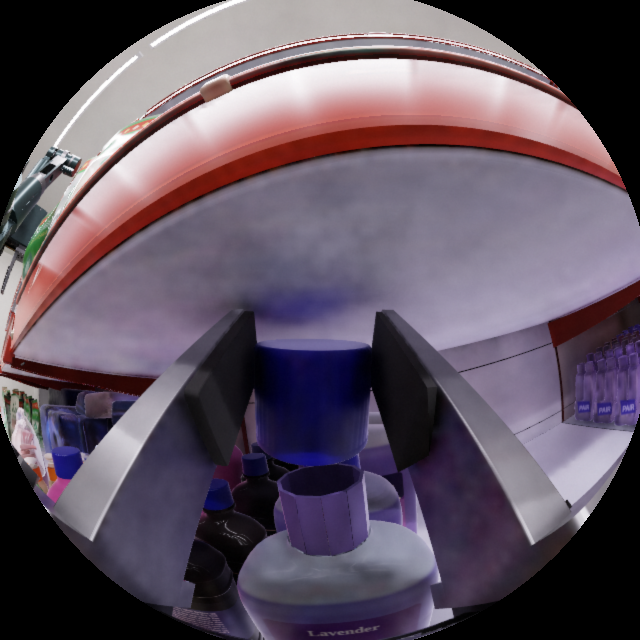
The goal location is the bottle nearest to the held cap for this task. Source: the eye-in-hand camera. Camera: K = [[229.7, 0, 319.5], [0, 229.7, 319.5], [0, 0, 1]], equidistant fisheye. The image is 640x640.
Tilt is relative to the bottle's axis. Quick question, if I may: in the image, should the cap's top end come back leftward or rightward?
It should come back 7° leftward.
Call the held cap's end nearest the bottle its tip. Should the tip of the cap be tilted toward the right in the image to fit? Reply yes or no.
yes
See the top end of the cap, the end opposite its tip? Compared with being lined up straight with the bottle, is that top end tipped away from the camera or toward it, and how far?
Toward the camera, 16 degrees.
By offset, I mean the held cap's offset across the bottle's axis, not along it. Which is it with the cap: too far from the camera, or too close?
Too close to the camera, 3.2 mm.
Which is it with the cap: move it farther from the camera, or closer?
Move it farther from the camera, 3.2 mm.
